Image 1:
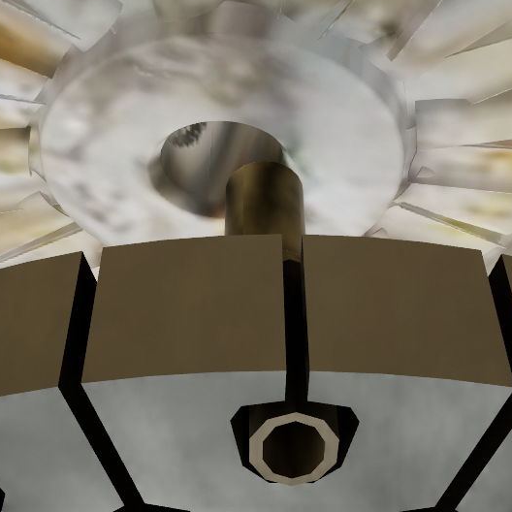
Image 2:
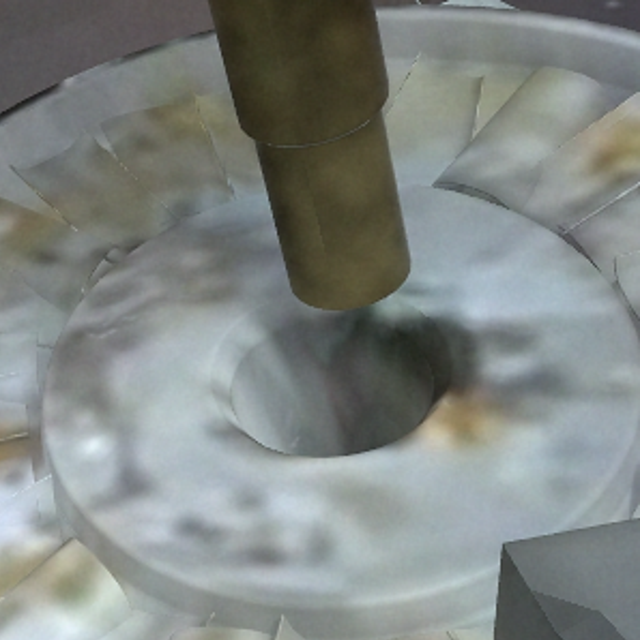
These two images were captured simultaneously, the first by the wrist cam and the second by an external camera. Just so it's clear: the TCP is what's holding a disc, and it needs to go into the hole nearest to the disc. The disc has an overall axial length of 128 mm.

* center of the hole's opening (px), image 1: (221, 172)
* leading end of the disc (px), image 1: (264, 190)
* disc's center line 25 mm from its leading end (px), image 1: (265, 297)
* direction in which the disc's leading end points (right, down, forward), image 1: [0.02, -0.68, 0.73]
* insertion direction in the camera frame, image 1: [0.03, -0.79, 0.61]
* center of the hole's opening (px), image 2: (328, 367)
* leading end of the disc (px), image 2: (350, 274)
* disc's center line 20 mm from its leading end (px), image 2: (316, 120)
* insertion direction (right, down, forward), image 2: [0.23, 0.69, 0.69]
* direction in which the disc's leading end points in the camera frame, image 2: [0.31, 0.76, 0.57]
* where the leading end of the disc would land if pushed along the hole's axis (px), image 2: (354, 317)
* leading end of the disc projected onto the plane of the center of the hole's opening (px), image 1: (264, 161)
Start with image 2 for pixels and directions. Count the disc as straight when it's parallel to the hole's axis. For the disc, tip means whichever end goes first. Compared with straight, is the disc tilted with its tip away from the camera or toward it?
It's tilted with its tip toward the camera.
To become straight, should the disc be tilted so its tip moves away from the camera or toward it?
It should be tilted so its tip moves away from the camera.
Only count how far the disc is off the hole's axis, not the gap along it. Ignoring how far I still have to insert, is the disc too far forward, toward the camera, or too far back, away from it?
It's too far back.
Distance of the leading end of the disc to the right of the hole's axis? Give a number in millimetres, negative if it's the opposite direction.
3
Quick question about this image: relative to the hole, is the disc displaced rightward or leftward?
It's displaced rightward.
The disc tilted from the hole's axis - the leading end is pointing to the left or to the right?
right
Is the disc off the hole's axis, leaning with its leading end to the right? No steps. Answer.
yes
